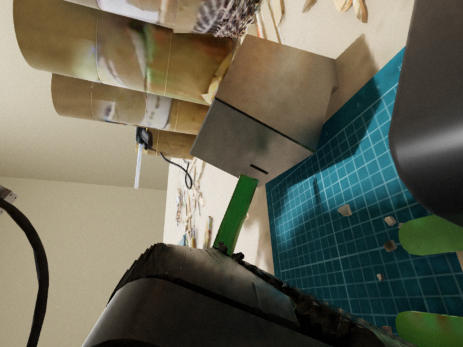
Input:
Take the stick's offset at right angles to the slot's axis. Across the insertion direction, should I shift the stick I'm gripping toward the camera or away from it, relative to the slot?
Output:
I should shift it away from the camera.
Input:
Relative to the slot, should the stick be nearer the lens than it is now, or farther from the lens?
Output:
Farther
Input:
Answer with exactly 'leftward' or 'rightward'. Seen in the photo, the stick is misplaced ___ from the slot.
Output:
leftward
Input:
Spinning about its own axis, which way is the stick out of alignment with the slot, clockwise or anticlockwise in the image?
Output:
It's out anticlockwise.
